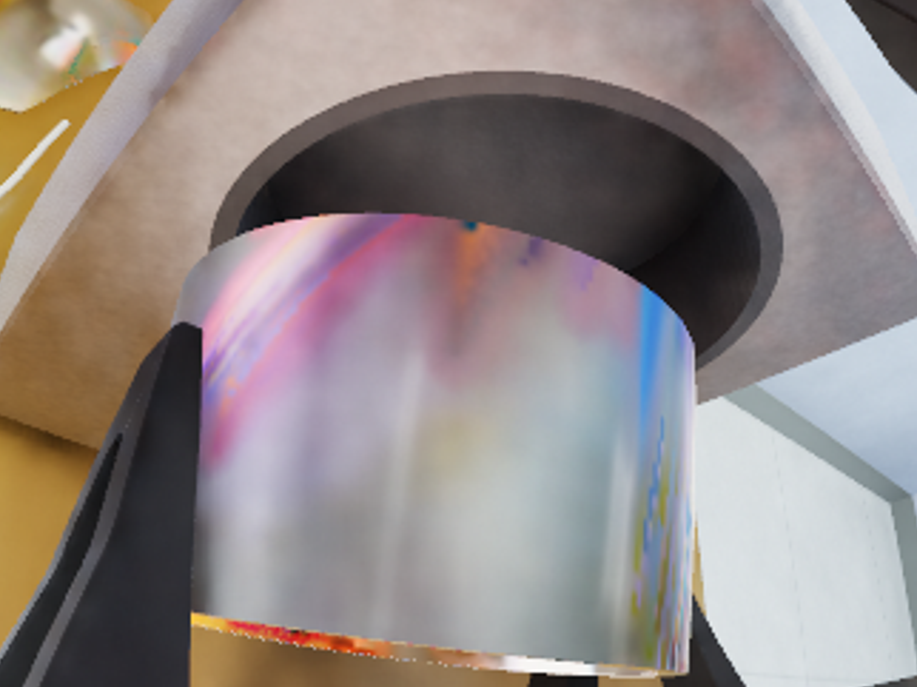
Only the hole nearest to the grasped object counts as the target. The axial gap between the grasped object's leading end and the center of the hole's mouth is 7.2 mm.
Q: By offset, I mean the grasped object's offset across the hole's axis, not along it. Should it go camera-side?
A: Yes.
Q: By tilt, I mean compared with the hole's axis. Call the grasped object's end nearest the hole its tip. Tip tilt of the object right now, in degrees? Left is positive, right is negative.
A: -6.4°
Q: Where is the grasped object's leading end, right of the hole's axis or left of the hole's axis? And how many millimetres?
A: left, 10.4 mm
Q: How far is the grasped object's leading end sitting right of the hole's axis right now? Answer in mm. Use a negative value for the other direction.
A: -10.4
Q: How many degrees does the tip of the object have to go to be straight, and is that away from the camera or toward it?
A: 6.8°, away from the camera
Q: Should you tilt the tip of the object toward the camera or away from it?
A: away
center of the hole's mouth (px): (497, 298)
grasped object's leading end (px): (433, 360)
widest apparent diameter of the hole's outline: 530 px
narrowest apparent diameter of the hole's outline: 321 px
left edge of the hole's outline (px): (239, 301)
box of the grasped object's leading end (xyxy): [181, 214, 694, 442]
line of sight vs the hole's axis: 55.1°
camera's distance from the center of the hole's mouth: 12.5 cm
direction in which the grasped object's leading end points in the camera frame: [0.09, -0.92, 0.37]
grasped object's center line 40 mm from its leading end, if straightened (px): (430, 604)
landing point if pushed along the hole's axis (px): (433, 323)
